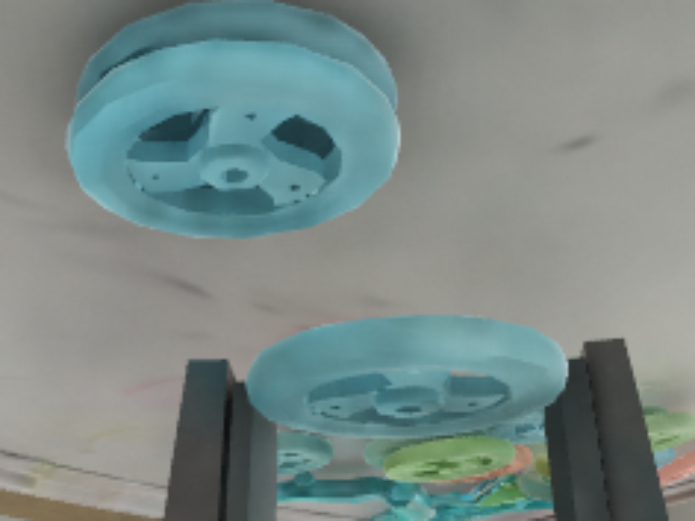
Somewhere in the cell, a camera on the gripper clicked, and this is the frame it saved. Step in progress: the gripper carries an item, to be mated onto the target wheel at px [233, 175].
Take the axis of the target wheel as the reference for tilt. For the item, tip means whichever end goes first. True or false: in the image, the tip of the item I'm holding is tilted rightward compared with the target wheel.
True
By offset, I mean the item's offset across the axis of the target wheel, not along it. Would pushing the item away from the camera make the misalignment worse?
Yes
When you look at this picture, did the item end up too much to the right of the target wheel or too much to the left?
right
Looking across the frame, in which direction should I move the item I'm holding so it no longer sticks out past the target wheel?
To the left.
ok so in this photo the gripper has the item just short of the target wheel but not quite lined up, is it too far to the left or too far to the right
too far to the right
